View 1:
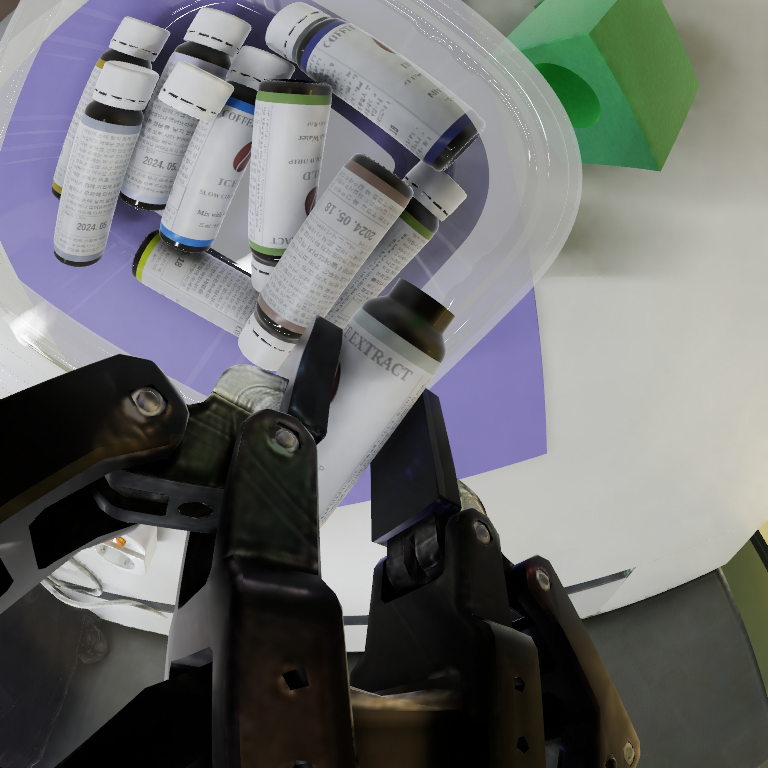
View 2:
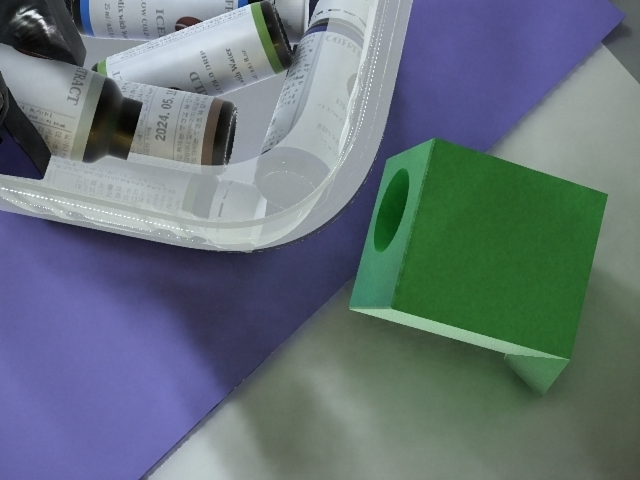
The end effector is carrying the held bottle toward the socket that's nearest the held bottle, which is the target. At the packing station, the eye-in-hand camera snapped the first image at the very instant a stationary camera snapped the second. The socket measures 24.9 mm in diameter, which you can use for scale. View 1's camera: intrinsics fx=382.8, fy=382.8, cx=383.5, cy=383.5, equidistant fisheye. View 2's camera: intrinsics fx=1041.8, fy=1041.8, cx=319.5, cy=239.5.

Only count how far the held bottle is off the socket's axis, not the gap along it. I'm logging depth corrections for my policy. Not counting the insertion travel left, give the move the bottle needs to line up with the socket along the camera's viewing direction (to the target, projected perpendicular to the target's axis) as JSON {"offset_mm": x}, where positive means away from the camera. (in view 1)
{"offset_mm": 2}

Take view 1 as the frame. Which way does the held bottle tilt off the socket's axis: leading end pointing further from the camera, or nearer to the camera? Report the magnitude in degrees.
1° nearer

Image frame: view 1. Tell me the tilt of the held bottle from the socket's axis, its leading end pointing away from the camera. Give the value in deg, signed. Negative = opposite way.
-1

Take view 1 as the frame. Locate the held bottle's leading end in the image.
[427, 297]

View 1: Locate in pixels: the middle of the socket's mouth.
[561, 96]

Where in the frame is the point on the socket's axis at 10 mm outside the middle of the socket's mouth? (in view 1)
[546, 116]

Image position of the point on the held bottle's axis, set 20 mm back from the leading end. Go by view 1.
[379, 365]

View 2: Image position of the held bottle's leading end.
[134, 131]

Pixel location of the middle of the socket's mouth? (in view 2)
[391, 210]

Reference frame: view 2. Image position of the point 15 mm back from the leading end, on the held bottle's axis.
[78, 114]

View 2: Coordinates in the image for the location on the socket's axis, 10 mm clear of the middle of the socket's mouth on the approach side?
[358, 200]

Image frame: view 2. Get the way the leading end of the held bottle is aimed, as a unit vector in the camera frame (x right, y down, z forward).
[0.94, 0.27, 0.21]

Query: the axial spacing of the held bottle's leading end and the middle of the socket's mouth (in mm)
74

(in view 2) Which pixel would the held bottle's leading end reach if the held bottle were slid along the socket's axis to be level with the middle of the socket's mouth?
[394, 211]

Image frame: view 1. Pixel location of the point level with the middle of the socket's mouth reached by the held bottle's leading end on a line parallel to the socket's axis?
[570, 97]
